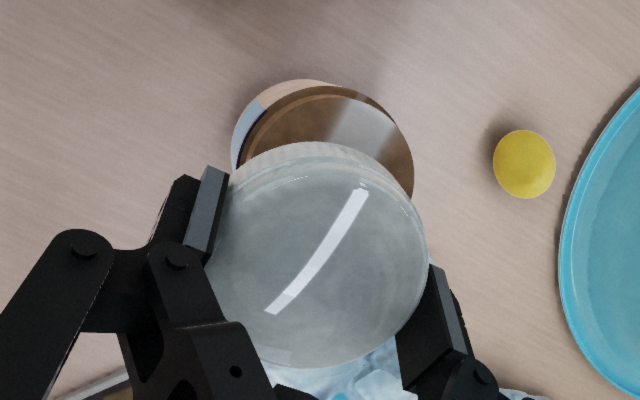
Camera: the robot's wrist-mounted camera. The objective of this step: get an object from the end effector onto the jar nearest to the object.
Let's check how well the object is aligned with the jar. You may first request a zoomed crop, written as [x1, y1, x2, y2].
[60, 10, 450, 400]
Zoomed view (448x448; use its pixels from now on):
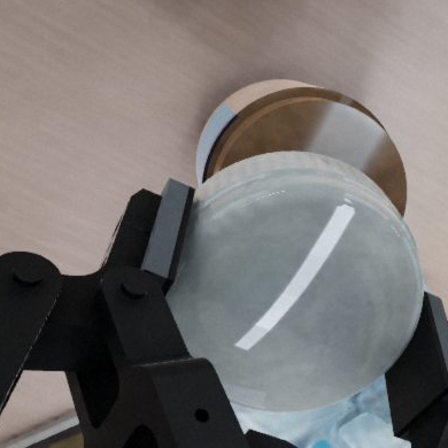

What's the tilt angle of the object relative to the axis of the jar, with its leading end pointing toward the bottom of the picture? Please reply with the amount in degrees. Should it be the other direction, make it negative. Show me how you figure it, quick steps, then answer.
Leading end at (286, 267)
20 mm back along its center line: (295, 303)
If it were straight, that would be at (300, 294)
The difference has a component of 9.8 px toward the bottom of the picture
At about 3.61 px/mm, that's 9.8 / 3.61 = 2.7 mm
Its tail end leans asin(2.7 / 20) = 8° that way, so its leading end points toward the top of the picture
Final answer: -8

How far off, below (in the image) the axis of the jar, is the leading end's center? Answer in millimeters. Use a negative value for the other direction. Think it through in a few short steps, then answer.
Leading end at (286, 267), jar at (313, 200)
Gap along the axis ≈ 18.9 mm
Pushed straight on, it lands at (276, 247)
Its miss has a component of 44.8 px toward the bottom of the picture
Scale that way ≈ 3.05 px/mm
Offset = 44.8 / 3.05 = 14.7 mm
Final answer: 14.7

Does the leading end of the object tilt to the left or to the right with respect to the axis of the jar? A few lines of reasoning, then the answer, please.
Leading end at (286, 267)
20 mm back along its center line: (295, 303)
If it were straight, that would be at (300, 294)
The difference has a component of 4.9 px to the left
At about 3.83 px/mm, that's 4.9 / 3.83 = 1.3 mm
Its tail end leans asin(1.3 / 20) = 4° that way, so its leading end points to the right
Final answer: right

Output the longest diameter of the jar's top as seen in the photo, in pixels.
198

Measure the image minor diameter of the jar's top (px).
187

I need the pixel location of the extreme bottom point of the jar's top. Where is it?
(313, 293)

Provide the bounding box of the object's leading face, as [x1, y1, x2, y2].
[162, 150, 405, 367]

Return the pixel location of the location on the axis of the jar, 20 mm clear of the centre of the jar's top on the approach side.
(329, 217)

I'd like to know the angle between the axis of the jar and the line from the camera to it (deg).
19

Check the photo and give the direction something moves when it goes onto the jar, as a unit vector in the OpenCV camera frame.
[-0.20, -0.26, 0.94]

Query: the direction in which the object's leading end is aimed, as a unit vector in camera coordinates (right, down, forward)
[-0.13, -0.40, 0.91]

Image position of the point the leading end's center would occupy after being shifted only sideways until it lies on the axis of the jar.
(328, 216)
